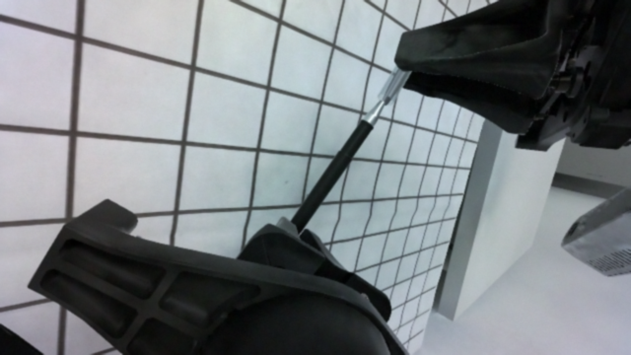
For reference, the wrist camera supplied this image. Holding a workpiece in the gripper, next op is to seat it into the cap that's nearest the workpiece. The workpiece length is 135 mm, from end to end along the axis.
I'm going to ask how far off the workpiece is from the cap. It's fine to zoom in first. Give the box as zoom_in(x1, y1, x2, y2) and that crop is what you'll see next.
zoom_in(310, 80, 410, 180)
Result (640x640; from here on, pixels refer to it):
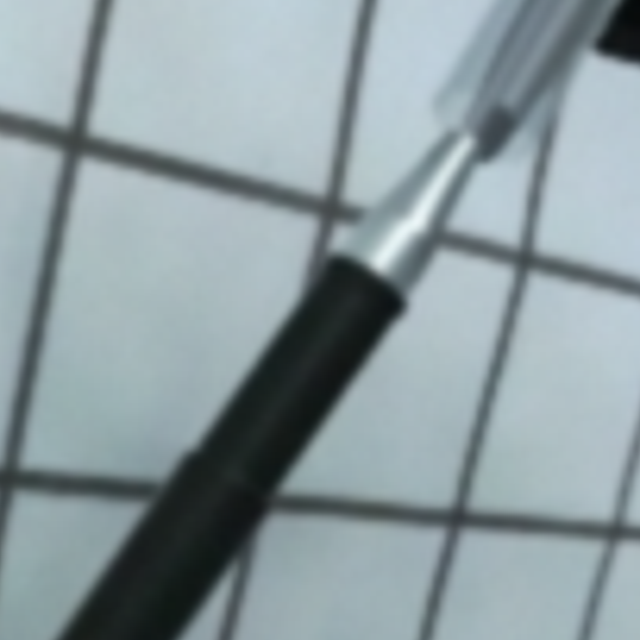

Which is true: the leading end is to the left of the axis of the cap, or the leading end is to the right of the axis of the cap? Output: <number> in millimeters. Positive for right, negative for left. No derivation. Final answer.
-0.6

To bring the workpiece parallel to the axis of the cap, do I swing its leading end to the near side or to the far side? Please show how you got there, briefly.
If it were straight, the workpiece would be seen about 61° from end-on
It's seen about 72° from end-on
Its rear end leans 72 - 61 = 11° to the far side, so its leading end points to the near side
=> Far side

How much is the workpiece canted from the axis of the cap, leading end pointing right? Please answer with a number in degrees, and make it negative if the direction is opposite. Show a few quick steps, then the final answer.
Leading end at (466, 138)
50 mm back along its center line: (144, 601)
If it were straight, that would be at (189, 612)
The difference has a component of 45.8 px left
At about 11.62 px/mm, that's 45.8 / 11.62 = 3.9 mm
Its rear end leans asin(3.9 / 50) = 4° that way, so its leading end points right
=> +4
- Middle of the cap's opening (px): (482, 126)
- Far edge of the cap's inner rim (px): (469, 149)
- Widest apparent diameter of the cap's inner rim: 102 px
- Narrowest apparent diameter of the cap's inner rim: 52 px
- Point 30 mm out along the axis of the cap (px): (317, 407)
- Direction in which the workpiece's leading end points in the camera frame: [0.57, -0.82, 0.00]
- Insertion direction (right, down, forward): [0.51, -0.84, 0.19]

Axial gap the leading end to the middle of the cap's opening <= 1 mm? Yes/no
Yes
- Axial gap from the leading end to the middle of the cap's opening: 0.6 mm
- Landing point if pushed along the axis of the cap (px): (470, 133)
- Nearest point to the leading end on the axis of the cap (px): (478, 132)
